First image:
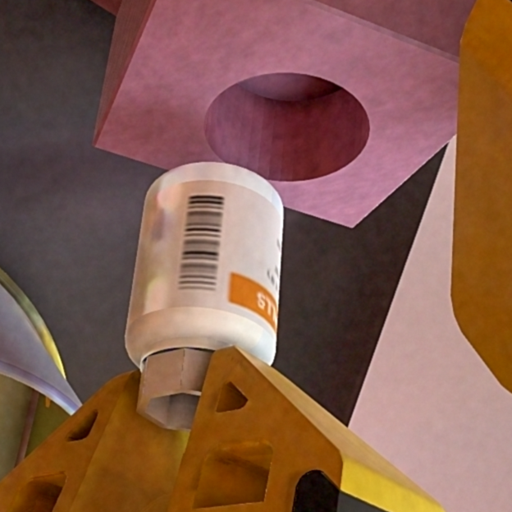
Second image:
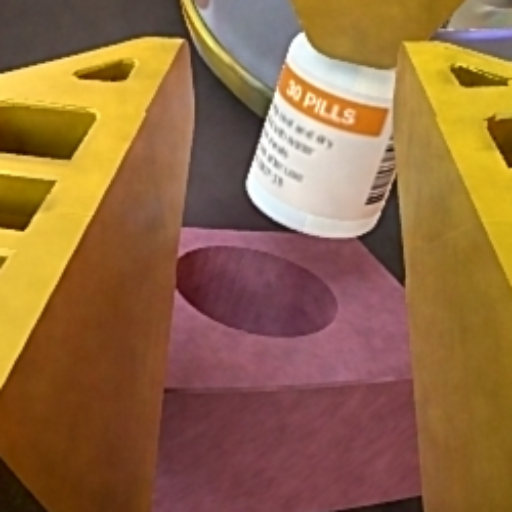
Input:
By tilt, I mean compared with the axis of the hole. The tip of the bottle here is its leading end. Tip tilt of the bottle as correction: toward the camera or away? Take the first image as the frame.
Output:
As correction, the tip should be tilted 3.8° toward the camera.
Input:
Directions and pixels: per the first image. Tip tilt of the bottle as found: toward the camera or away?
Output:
As found, the tip is tilted 3.8° away from the camera.
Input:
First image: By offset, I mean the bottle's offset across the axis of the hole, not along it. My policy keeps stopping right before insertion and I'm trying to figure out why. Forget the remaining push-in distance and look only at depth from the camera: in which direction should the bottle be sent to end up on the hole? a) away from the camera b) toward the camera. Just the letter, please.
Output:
b
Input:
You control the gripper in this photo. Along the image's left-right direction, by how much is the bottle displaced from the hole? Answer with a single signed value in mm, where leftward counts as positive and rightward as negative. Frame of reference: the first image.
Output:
+11.7 mm
